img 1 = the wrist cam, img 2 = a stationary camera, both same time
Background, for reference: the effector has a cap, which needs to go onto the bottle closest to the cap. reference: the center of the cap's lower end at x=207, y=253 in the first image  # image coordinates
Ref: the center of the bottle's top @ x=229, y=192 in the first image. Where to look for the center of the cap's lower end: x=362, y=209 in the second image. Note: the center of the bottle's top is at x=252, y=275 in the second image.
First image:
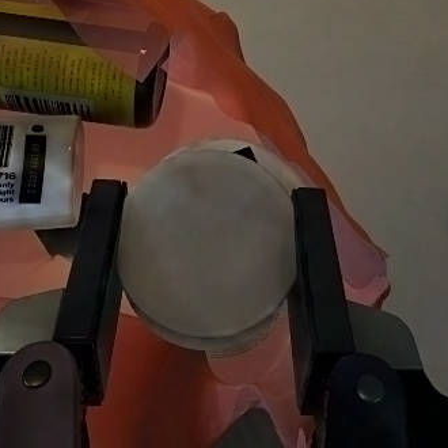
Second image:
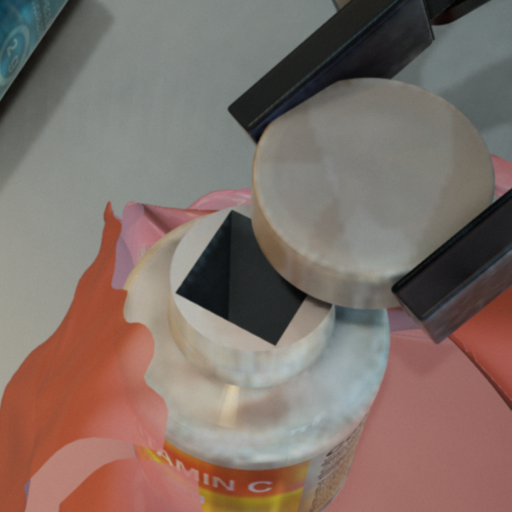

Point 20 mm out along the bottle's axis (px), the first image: x=234, y=159
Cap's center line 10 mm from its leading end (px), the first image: x=208, y=238
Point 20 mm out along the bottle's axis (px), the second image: x=256, y=221
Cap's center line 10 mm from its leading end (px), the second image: x=369, y=179
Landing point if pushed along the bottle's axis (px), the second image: x=355, y=242
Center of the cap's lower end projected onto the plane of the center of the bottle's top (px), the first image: x=205, y=268
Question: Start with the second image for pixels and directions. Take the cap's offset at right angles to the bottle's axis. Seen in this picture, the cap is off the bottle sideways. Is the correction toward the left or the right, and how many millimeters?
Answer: Toward the left, 17.5 mm
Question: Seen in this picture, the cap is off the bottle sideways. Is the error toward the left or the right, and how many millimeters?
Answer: Toward the right, 17.5 mm
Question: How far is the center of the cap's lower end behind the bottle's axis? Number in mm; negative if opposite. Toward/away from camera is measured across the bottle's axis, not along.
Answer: 10.0
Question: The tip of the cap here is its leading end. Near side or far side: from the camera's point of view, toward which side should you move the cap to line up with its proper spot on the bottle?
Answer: Near side
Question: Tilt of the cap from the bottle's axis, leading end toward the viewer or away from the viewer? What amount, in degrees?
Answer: 1 degree away
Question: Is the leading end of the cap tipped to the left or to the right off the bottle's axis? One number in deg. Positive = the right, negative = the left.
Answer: 0
